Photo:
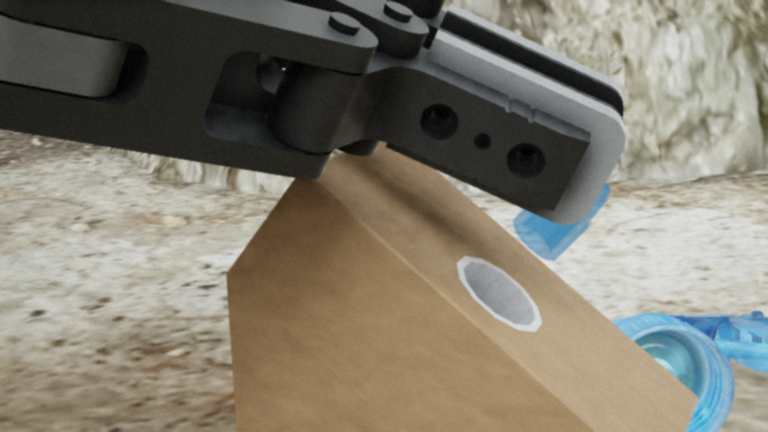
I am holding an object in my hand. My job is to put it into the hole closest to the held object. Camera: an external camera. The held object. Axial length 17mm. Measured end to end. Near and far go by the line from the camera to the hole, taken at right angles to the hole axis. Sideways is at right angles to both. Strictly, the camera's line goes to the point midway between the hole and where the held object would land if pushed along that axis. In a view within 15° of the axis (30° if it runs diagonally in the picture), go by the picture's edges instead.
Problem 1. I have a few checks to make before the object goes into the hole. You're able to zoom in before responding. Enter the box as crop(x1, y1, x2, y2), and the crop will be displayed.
crop(420, 180, 600, 360)
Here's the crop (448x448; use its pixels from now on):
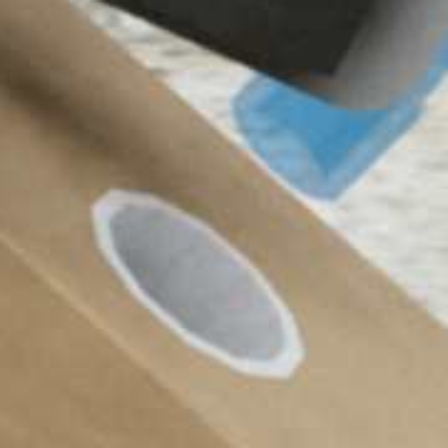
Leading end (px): [284, 149]
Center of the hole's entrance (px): [198, 281]
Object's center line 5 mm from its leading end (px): [328, 105]
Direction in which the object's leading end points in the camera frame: [-0.61, 0.67, 0.41]
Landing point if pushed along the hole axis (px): [175, 276]

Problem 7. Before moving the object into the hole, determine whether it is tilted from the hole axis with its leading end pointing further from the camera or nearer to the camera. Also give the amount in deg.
0.0°

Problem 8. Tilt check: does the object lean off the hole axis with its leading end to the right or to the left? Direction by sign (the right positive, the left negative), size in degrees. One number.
-4.3

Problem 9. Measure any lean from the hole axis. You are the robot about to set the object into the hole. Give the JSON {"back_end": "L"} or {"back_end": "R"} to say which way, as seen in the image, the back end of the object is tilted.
{"back_end": "R"}

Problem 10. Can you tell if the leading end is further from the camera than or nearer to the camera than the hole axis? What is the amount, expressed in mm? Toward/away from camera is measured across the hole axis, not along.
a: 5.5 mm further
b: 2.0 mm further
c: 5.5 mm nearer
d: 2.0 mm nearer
d
